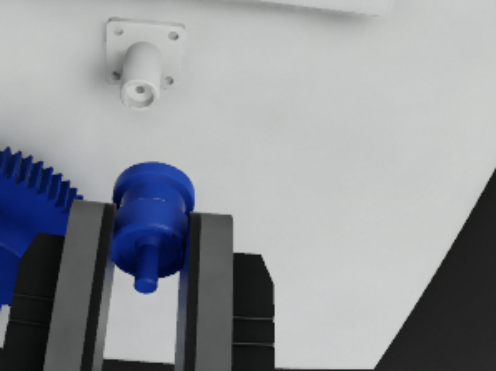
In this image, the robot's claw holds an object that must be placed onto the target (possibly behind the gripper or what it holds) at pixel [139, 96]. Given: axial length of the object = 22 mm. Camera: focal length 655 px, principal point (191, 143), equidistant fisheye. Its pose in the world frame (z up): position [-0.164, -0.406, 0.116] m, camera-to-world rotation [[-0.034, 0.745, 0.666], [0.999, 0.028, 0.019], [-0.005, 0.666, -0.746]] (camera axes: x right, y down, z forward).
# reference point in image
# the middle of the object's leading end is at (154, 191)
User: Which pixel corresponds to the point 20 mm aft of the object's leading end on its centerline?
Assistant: (146, 275)

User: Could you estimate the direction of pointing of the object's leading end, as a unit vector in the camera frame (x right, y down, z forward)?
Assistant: [0.02, -0.60, 0.80]

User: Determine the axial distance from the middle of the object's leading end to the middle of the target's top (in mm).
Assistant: 27 mm

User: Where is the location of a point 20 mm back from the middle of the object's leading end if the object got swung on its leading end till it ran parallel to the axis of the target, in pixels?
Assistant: (148, 282)

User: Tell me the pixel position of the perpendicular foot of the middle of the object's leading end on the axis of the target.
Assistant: (129, 189)

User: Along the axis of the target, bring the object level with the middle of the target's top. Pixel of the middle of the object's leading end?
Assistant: (160, 98)

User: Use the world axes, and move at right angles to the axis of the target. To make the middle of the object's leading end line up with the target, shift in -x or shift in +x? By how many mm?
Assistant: 0 mm

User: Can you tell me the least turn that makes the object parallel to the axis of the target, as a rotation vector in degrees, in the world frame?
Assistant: [-1, 5, 0]

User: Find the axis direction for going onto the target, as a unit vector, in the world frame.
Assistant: [0.00, 0.00, -1.00]

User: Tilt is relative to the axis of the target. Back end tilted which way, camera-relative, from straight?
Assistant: Toward the camera.
